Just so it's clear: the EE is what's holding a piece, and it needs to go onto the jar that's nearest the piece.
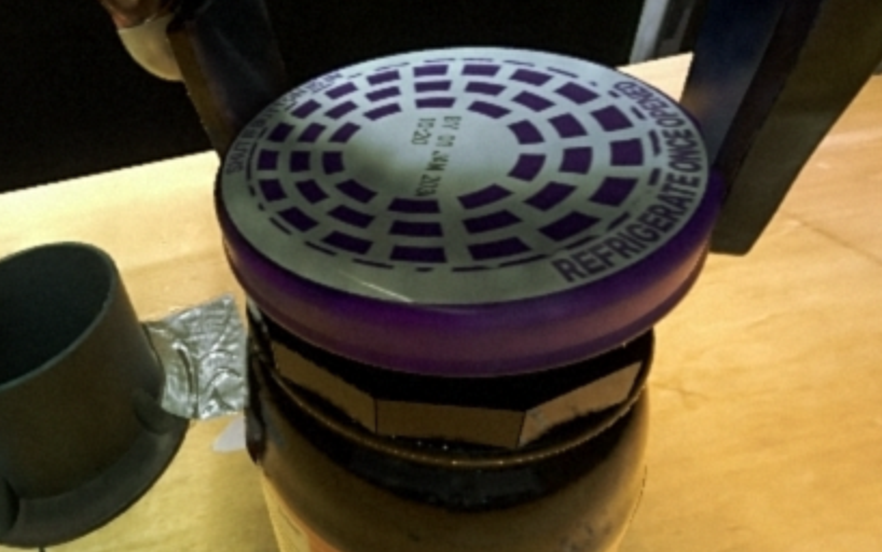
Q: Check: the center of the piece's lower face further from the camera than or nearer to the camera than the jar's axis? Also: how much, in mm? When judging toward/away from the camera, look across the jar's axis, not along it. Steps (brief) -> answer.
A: Lower end at [426, 189], jar at [426, 240]
Gap along the axis ≈ 6.7 mm
Pushed straight on, it lands at [425, 223]
Its miss has a component of 16.4 px further from the camera
Scale that way ≈ 3.74 px/mm
Offset = 16.4 / 3.74 = 4.4 mm
=> 4.4 mm further
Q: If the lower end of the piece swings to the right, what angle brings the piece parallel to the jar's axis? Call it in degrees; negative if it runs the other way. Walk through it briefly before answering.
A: Lower end at [426, 189]
10 mm back along its center line: [425, 135]
If it were straight, that would be at [428, 132]
The difference has a component of 2.7 px to the left
At about 7.25 px/mm, that's 2.7 / 7.25 = 0.4 mm
Its back end leans asin(0.4 / 10) = 2° that way, so its lower end points to the right
=> -2
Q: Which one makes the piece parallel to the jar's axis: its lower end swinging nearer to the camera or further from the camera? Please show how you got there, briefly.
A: Lower end at [426, 189]
10 mm back along its center line: [425, 135]
If it were straight, that would be at [428, 132]
The difference has a component of 2.8 px nearer to the camera
At about 3.11 px/mm, that's 2.8 / 3.11 = 0.9 mm
Its back end leans asin(0.9 / 10) = 5° that way, so its lower end points further from the camera
=> Nearer
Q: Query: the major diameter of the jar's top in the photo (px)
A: 426
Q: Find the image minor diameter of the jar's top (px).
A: 254
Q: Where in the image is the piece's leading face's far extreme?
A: [429, 90]
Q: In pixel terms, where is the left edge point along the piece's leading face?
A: [232, 191]
